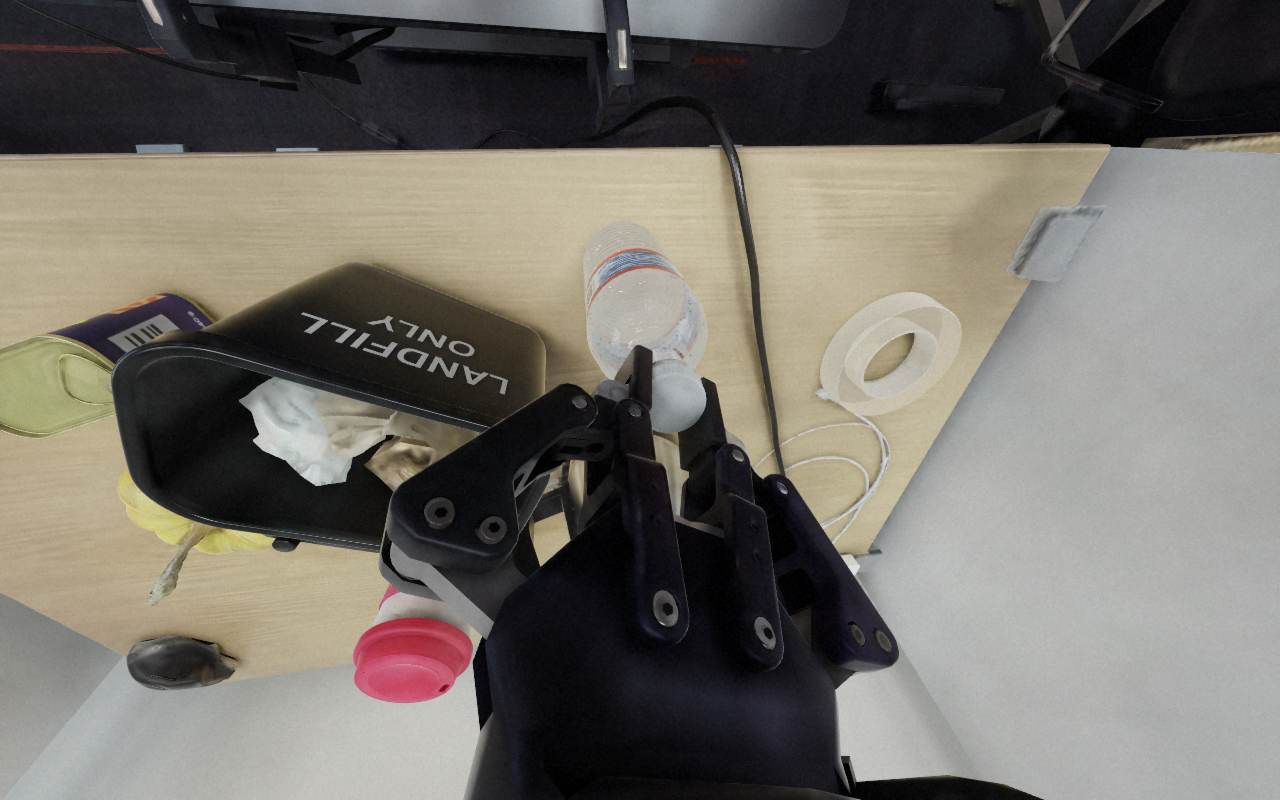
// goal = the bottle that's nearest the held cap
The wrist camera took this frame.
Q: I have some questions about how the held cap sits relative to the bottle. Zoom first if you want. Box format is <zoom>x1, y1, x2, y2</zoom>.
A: <zoom>620, 330, 730, 440</zoom>
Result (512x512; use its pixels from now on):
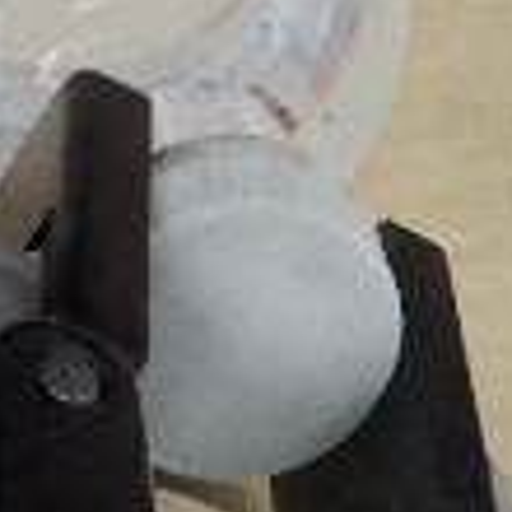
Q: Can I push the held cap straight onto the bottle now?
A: No. Swing the held cap's rear end 8° further from the camera, pivoting on its leading end. Shift the held cap 2 mm further from the camera. Then guide it straight on.
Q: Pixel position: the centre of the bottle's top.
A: [202, 232]
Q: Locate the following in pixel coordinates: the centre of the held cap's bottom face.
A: [220, 282]
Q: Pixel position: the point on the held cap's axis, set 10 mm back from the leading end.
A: [239, 336]
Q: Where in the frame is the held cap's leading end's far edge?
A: [265, 410]
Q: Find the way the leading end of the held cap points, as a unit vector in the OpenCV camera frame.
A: [-0.09, -0.47, 0.88]
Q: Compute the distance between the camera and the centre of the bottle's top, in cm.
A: 16.7 cm
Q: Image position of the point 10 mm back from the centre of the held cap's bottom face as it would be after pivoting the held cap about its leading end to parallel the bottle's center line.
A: [243, 348]
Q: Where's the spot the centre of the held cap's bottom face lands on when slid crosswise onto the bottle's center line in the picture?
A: [225, 297]
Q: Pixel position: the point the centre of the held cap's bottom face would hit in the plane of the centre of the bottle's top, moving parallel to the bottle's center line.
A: [198, 218]
